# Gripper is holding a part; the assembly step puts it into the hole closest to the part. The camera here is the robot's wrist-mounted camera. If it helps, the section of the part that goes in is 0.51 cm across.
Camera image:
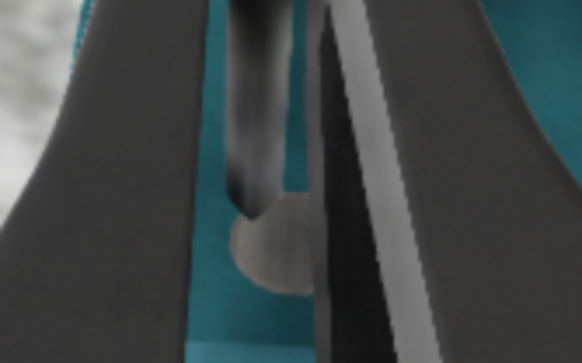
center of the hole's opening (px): (294, 241)
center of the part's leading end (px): (252, 216)
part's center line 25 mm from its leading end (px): (258, 41)
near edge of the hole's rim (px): (291, 289)
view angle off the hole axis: 39°
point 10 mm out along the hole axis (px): (300, 169)
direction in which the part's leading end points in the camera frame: [-0.03, 0.66, 0.75]
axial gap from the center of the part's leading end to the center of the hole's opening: 5.2 mm
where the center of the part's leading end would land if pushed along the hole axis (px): (250, 253)
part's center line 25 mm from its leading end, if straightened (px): (263, 11)
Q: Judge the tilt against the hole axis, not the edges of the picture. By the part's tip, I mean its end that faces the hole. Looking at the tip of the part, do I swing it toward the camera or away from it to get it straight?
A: Toward
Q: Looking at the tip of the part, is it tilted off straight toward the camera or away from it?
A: Away
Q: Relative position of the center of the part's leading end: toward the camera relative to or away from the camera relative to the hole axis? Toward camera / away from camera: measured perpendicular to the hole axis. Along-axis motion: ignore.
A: toward
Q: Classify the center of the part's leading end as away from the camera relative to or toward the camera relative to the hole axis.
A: toward
